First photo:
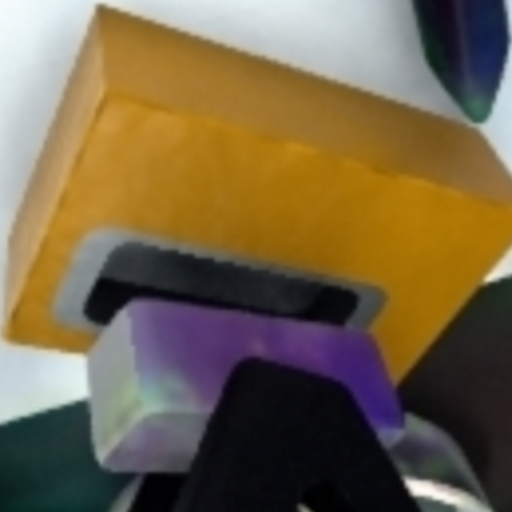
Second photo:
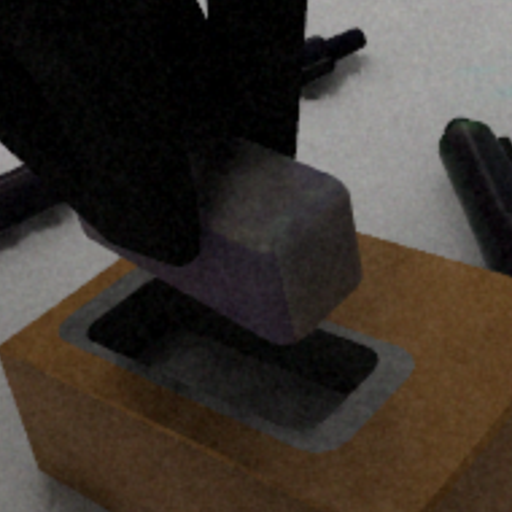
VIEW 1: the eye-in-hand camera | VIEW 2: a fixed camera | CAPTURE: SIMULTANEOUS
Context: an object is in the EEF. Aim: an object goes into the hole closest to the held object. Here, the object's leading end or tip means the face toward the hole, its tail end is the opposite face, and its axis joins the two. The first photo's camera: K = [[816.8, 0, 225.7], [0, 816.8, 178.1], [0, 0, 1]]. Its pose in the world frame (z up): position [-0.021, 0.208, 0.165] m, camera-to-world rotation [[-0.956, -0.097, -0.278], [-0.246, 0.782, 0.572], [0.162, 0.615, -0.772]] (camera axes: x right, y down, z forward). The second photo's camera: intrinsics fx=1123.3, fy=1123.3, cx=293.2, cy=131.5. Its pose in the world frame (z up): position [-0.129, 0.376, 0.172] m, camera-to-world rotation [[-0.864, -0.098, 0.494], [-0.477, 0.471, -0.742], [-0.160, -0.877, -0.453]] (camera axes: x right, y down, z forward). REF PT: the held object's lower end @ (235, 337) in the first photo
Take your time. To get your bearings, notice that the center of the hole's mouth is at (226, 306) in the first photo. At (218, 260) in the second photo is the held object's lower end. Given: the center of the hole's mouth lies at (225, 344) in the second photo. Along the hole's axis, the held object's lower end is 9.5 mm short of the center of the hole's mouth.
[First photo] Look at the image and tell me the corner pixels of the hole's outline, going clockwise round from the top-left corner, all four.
(115, 238), (367, 293), (316, 362), (76, 320)
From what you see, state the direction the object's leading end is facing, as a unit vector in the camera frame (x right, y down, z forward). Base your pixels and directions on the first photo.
[-0.20, -0.73, 0.66]
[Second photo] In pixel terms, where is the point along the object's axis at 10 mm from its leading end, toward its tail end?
(202, 199)
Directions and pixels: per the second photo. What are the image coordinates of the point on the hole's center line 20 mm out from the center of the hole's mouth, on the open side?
(193, 208)
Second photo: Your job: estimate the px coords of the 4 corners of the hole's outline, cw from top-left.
(76, 334), (161, 270), (389, 354), (306, 438)
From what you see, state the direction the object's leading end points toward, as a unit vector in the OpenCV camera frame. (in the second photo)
[0.16, 0.79, 0.59]
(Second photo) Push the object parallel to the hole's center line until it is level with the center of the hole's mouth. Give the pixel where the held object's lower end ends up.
(233, 321)
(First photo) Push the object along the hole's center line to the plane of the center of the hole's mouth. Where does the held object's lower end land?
(223, 285)
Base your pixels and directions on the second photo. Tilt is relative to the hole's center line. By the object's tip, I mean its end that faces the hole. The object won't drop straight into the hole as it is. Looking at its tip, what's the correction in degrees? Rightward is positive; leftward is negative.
-2°
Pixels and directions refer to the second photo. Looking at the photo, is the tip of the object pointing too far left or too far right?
It's pointing too far right.
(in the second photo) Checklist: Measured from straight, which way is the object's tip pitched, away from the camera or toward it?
The tip is pitched 9° away from the camera.
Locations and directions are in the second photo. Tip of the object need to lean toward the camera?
Yes
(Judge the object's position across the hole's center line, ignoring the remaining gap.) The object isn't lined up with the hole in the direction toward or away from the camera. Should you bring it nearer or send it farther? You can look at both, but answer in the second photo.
Nearer
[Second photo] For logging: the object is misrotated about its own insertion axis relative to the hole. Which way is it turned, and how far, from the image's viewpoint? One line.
clockwise 4 degrees
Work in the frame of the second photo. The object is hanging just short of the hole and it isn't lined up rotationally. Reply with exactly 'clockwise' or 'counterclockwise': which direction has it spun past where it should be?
clockwise
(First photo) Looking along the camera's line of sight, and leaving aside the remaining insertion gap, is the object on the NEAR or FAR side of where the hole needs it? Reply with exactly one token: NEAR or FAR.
NEAR
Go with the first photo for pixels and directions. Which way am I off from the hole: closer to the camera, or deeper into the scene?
Closer to the camera.
